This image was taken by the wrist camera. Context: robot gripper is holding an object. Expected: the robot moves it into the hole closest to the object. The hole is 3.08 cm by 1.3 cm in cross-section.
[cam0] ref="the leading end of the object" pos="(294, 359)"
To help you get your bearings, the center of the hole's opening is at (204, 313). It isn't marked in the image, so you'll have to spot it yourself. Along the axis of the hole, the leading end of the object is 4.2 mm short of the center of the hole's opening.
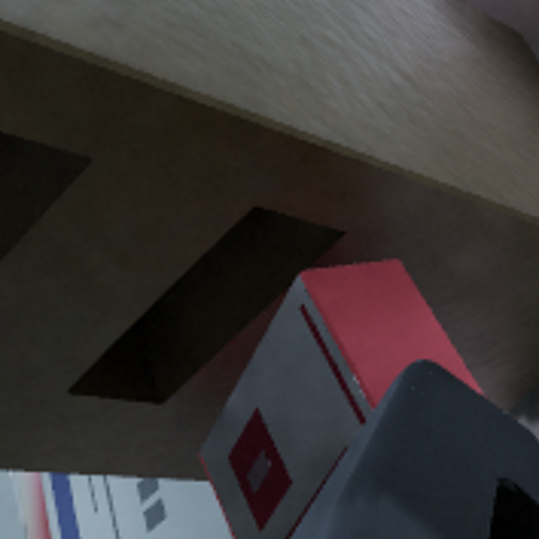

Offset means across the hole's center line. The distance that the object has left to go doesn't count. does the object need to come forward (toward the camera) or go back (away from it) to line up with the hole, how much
forward, 7.9 mm

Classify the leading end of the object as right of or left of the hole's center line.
Right

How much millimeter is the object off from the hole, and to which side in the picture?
7.2 mm to the right

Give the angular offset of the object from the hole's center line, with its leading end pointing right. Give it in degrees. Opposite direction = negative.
-6

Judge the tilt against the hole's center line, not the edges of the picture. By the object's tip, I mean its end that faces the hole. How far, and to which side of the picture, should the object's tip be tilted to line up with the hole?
6° to the right

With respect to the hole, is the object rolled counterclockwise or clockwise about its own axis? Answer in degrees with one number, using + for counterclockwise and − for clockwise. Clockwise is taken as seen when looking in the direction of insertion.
18

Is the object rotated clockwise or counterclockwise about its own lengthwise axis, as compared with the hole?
Counterclockwise
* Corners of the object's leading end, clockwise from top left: (300, 268), (398, 257), (289, 433), (197, 454)
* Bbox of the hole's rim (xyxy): [62, 205, 347, 404]
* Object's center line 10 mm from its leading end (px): (336, 441)
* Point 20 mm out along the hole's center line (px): (262, 500)
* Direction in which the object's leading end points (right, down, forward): [-0.45, -0.63, 0.63]
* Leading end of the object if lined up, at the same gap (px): (215, 349)
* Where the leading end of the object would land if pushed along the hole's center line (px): (282, 325)
